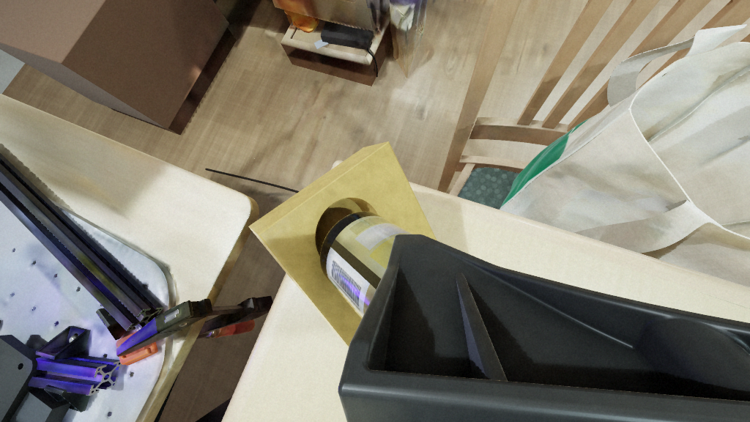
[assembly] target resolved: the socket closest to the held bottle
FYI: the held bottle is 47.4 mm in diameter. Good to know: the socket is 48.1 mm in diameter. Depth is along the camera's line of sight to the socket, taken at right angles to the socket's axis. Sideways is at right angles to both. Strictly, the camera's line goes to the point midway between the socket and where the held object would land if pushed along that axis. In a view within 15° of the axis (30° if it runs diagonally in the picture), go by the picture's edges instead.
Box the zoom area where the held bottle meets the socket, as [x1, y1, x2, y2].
[240, 180, 400, 340]
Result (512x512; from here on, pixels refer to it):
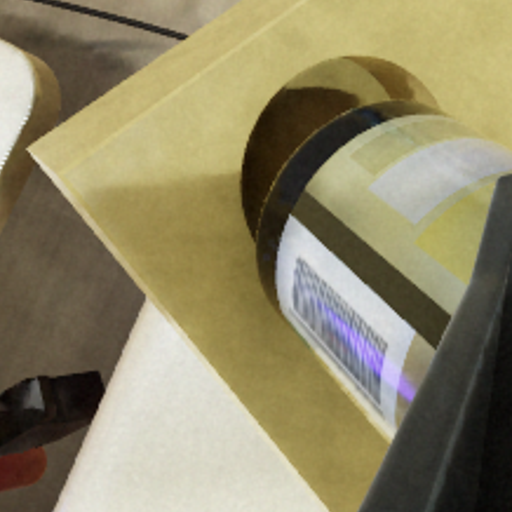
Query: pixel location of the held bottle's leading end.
x=367, y=215
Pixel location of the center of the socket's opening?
x=354, y=174
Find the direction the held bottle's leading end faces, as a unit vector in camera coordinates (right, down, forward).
[-0.57, -0.31, 0.76]
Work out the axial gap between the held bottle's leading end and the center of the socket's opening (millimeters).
13.9 mm
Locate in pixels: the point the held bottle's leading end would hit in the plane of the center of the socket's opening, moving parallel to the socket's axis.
x=334, y=201
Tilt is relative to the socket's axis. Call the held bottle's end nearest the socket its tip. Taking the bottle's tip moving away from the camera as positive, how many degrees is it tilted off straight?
-8°
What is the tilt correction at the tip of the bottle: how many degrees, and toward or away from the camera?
8° away from the camera
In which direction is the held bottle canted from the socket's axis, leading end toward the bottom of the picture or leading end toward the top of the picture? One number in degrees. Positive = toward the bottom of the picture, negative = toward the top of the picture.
-11
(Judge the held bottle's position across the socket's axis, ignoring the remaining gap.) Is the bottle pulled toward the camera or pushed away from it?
pulled
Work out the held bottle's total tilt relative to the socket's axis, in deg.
14°
